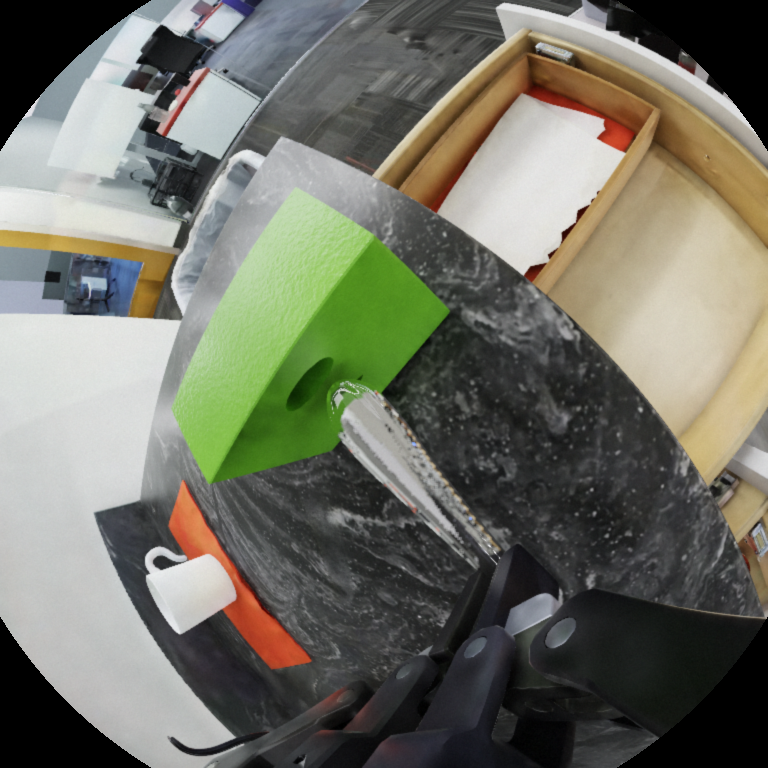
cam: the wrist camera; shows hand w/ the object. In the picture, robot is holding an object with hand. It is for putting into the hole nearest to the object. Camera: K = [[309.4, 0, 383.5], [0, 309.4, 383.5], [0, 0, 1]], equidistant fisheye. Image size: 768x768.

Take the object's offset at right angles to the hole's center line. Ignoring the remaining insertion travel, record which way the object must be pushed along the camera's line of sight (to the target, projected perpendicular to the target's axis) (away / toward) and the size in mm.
Toward, 7 mm

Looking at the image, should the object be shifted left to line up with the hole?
Yes

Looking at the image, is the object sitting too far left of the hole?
No

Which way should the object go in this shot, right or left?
It should go left.
